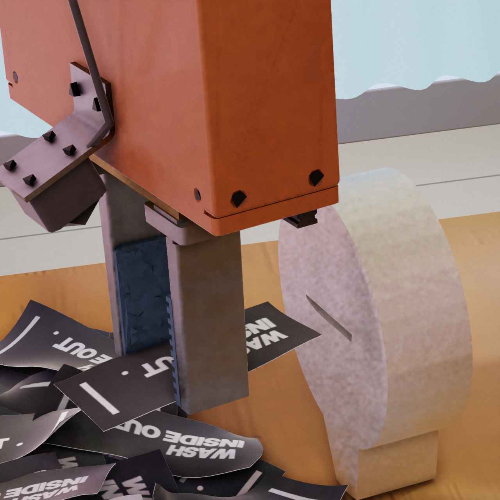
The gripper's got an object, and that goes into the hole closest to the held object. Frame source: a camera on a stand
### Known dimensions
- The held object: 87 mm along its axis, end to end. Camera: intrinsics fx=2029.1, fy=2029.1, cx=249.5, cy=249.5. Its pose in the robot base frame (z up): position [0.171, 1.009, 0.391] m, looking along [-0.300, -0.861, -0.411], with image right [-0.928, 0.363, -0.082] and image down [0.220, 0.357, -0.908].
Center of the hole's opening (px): (328, 318)
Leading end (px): (296, 319)
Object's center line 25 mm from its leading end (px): (235, 344)
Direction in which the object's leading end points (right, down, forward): [0.86, -0.33, 0.38]
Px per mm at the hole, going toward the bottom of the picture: 2.8
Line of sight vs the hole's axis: 71 degrees
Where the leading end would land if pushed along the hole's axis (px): (322, 313)
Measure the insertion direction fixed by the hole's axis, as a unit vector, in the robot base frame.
[-1.00, 0.00, 0.00]
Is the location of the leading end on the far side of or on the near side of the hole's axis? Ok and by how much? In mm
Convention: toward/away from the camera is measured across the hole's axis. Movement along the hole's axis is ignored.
6 mm to the far side
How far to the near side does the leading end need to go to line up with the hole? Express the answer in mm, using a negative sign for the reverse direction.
6
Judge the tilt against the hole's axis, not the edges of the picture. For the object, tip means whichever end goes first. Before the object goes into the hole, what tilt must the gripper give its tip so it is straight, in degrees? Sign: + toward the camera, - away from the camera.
+5°
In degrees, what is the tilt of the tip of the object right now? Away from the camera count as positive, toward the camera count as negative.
+5°
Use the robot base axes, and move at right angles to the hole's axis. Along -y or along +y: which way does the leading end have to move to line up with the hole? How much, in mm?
6 mm +y
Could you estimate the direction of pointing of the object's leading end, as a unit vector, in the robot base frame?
[-0.99, -0.13, 0.07]
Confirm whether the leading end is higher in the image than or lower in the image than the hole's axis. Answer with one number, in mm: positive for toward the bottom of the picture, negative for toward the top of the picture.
-3
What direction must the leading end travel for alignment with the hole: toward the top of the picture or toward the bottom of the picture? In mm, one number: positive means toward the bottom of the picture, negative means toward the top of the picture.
3
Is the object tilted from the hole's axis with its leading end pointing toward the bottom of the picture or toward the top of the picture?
Up
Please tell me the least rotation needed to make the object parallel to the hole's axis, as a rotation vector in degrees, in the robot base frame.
[0, -4, -8]
